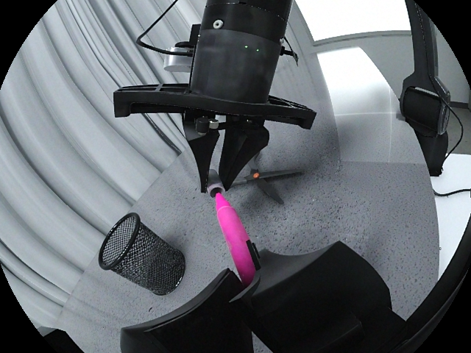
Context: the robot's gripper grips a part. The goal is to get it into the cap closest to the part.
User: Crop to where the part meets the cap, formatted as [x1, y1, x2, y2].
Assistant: [180, 140, 280, 240]
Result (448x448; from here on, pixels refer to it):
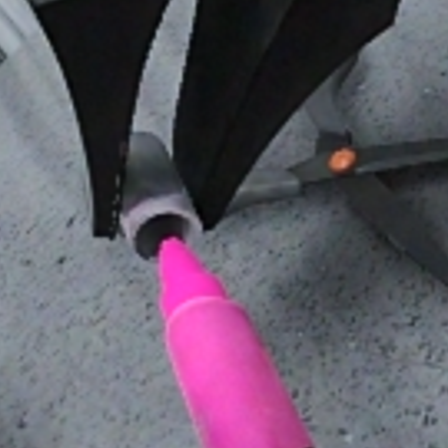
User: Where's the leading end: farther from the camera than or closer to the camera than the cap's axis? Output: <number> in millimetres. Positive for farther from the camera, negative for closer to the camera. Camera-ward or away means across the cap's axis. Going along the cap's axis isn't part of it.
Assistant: -2.2
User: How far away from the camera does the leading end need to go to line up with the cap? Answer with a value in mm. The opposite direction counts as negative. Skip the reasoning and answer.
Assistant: 2.2
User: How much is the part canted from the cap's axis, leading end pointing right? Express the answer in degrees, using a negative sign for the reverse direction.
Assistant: 0
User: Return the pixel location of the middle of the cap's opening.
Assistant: [164, 238]
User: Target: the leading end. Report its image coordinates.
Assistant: [168, 240]
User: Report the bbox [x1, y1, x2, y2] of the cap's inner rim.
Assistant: [133, 212, 195, 263]
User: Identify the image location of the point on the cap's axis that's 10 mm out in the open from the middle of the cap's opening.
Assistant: [176, 268]
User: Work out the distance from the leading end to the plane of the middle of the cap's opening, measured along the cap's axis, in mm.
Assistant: 4.0
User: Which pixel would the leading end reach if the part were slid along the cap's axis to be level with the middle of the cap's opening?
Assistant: [164, 229]
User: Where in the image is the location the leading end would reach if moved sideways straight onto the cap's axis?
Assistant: [169, 250]
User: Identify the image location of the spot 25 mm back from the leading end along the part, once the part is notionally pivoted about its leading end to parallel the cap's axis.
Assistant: [203, 324]
